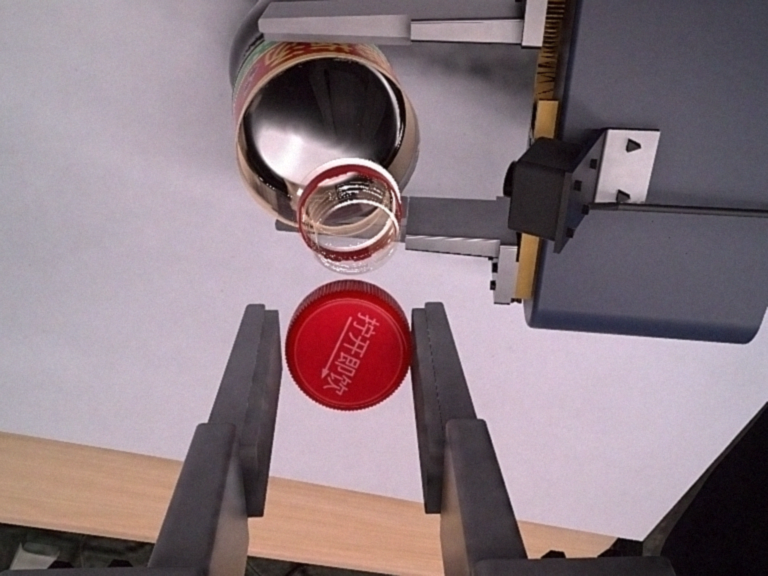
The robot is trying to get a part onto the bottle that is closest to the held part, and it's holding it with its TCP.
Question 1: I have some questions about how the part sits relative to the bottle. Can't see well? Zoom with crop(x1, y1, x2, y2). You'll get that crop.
crop(180, 150, 490, 460)
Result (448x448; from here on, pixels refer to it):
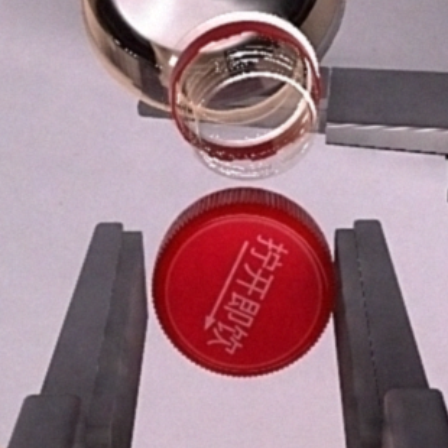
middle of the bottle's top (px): (255, 127)
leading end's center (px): (244, 272)
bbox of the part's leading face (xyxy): [156, 185, 332, 356]
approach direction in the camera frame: [-0.19, -0.57, 0.80]
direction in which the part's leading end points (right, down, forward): [-0.03, -0.21, 0.98]
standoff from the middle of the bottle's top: 35.5 mm
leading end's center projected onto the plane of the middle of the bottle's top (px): (217, 158)
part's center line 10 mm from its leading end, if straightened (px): (254, 310)
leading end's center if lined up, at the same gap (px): (288, 238)
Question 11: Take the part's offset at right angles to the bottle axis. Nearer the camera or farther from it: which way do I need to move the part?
Nearer the camera.
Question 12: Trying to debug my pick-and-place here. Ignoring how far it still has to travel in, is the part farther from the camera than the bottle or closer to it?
Farther
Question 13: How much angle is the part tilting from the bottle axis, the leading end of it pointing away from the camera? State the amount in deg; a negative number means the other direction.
24
